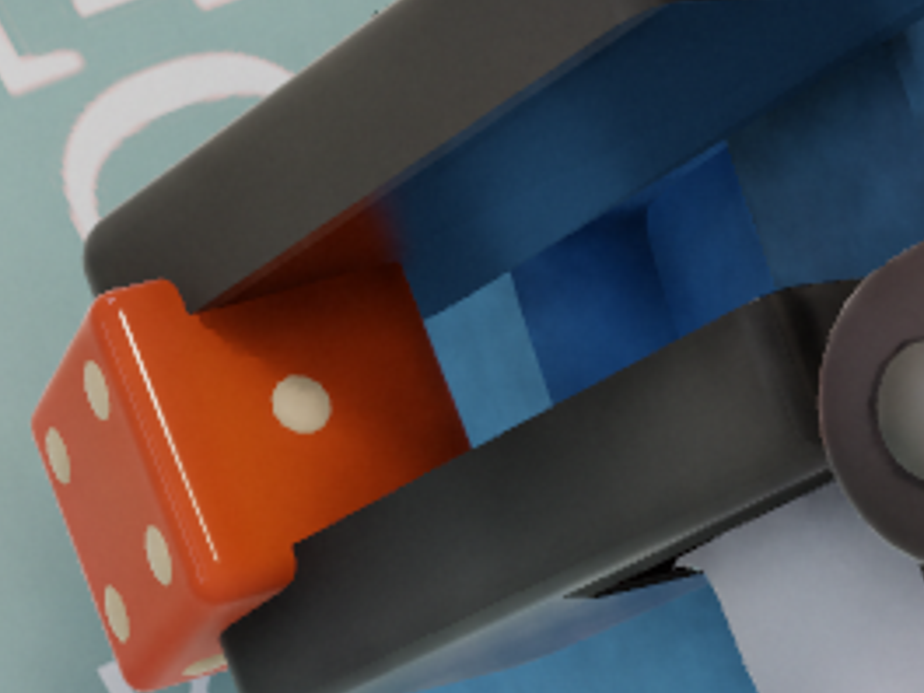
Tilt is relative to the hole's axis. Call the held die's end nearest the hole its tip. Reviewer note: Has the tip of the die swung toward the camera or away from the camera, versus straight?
The tip has swung 7° toward the camera.
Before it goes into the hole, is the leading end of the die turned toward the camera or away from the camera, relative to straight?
toward
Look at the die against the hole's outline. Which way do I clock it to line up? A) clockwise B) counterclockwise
A
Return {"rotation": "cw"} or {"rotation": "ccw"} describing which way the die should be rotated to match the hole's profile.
{"rotation": "cw"}
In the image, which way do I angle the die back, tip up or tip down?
Tip down
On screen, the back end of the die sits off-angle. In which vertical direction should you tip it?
Up
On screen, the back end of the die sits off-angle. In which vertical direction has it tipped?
Down
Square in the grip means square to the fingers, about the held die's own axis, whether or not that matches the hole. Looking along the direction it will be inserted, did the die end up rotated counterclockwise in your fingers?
Yes
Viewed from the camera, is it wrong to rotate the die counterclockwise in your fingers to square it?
Yes
